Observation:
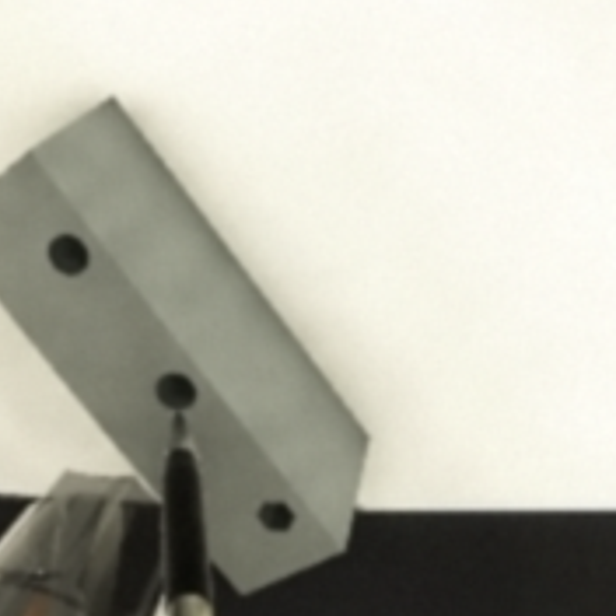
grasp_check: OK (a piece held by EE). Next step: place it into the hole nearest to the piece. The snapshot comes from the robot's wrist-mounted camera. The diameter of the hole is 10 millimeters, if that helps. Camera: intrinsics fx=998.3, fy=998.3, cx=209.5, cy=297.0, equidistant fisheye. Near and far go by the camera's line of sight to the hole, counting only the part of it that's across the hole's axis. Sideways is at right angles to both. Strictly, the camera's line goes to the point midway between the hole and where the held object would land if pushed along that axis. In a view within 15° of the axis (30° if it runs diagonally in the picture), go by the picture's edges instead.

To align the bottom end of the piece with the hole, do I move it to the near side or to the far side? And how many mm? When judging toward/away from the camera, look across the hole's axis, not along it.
Near side, 1.9 mm
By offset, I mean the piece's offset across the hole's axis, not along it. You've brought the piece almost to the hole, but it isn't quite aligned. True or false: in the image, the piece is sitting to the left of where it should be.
False
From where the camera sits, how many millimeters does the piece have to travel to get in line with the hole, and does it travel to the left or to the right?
3.2 mm, to the left
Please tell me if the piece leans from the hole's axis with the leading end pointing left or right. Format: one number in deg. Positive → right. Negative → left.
-15
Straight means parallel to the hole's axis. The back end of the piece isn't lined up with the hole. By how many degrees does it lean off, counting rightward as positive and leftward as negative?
+15°
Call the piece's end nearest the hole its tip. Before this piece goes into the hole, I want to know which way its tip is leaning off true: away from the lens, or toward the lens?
Away from the lens
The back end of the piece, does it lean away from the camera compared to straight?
No
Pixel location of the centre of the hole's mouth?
[175, 391]
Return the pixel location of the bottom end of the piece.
[178, 414]
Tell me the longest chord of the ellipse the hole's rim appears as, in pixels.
43 px
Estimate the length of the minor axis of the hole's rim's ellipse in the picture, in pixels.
35 px
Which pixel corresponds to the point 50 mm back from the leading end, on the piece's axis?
[185, 547]
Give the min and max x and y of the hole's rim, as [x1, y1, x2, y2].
[155, 373, 196, 410]
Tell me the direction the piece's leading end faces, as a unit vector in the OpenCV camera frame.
[-0.05, -0.40, 0.91]
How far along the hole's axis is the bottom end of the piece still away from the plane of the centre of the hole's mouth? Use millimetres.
4.9 mm
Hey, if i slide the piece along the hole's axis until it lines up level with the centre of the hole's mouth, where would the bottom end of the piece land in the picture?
[184, 404]
